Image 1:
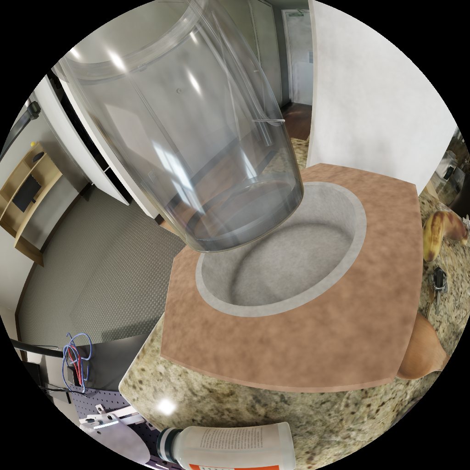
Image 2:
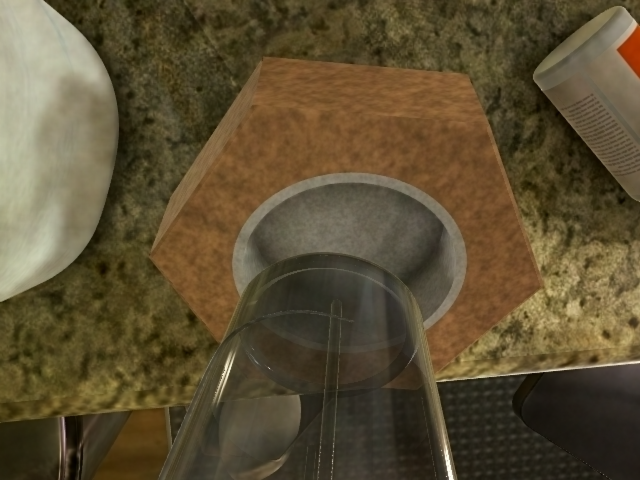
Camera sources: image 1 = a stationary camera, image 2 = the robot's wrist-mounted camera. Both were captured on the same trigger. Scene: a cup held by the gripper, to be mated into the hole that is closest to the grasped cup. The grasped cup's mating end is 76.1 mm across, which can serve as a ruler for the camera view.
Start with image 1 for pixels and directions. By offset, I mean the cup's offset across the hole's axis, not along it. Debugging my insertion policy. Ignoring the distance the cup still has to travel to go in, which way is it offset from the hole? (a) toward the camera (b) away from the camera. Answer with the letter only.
b
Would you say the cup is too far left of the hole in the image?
Yes
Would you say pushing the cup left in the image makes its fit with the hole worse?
Yes
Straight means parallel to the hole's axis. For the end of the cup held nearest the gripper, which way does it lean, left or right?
right
